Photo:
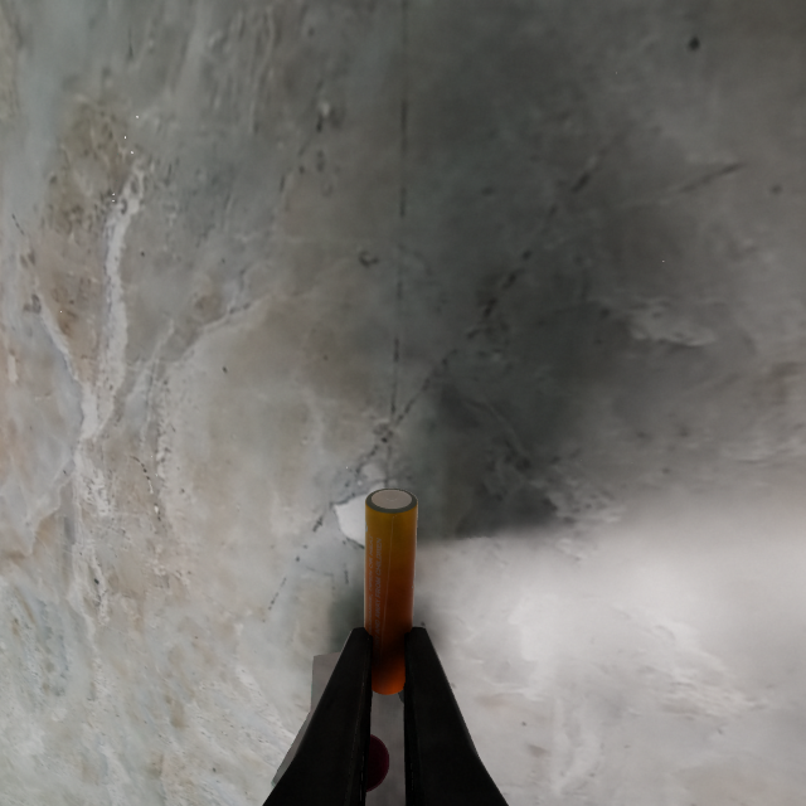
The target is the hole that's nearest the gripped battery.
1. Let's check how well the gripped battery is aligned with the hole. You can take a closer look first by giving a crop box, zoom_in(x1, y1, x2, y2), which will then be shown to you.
zoom_in(250, 426, 630, 806)
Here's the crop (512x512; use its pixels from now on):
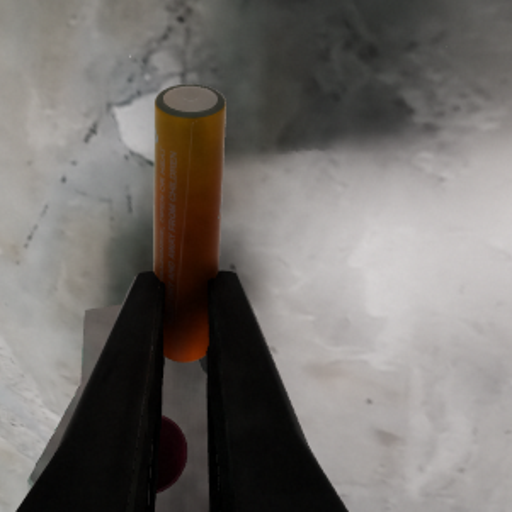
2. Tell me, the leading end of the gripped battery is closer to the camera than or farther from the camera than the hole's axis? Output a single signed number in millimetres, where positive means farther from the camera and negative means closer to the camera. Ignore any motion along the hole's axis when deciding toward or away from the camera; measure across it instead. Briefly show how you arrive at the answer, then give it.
Leading end at (184, 341), hole at (149, 451)
Gap along the axis ≈ 19.7 mm
Pushed straight in, it lands at (181, 431)
Its miss has a component of 20.0 px farther from the camera
Scale that way ≈ 6.15 px/mm
Offset = 20.0 / 6.15 = 3.3 mm
Final answer: 3.3
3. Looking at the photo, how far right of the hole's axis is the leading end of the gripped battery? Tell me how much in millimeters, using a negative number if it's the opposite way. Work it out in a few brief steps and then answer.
Leading end at (184, 341), hole at (149, 451)
Gap along the axis ≈ 19.7 mm
Pushed straight in, it lands at (181, 431)
Its miss has a component of 31.3 px right
Scale that way ≈ 5.9 px/mm
Offset = 31.3 / 5.9 = 5.3 mm
Final answer: 5.3
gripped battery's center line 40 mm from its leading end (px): (189, 123)
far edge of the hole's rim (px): (151, 416)
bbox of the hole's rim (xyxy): [114, 416, 184, 491]
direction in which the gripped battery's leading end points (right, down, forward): [-0.03, 0.96, 0.27]
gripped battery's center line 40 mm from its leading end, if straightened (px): (191, 125)
